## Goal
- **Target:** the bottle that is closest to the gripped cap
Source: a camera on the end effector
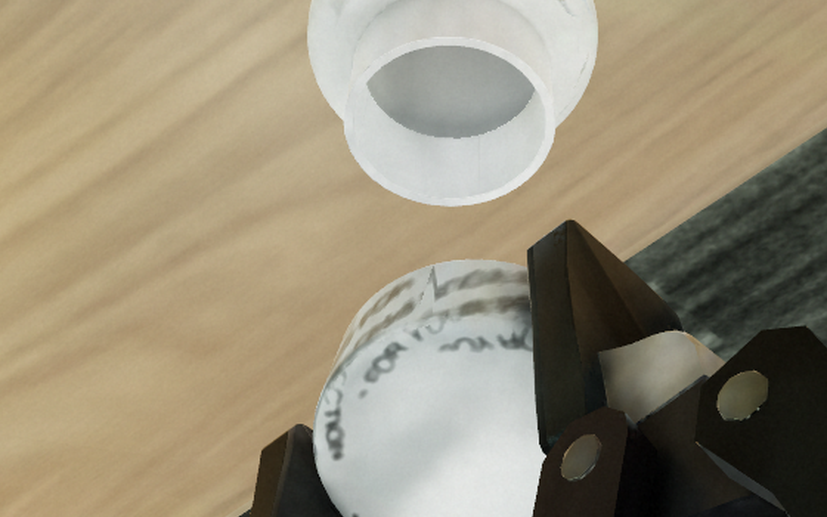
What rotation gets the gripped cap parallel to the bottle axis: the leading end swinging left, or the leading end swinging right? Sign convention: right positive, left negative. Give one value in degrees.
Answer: -6

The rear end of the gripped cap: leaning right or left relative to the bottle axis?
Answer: left

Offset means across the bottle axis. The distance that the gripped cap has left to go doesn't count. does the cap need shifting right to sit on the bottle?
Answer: no

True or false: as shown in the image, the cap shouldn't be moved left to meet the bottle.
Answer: False

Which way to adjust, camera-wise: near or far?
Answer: Near.

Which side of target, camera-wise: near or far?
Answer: Far.

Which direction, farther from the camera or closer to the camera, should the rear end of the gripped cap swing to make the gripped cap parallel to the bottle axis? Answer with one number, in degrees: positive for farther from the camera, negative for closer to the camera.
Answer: 12

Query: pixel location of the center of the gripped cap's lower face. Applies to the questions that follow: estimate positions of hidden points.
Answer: (484, 380)

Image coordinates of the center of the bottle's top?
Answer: (449, 125)

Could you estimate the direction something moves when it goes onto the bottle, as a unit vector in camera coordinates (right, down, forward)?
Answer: [0.01, -0.59, 0.81]

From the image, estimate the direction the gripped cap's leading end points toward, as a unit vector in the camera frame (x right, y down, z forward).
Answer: [0.11, -0.40, 0.91]

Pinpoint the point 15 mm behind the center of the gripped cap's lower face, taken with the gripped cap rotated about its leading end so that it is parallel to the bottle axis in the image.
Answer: (484, 470)

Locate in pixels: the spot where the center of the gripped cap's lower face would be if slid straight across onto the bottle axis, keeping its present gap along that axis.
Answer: (444, 297)

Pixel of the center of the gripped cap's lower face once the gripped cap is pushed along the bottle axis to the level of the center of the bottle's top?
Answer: (484, 205)
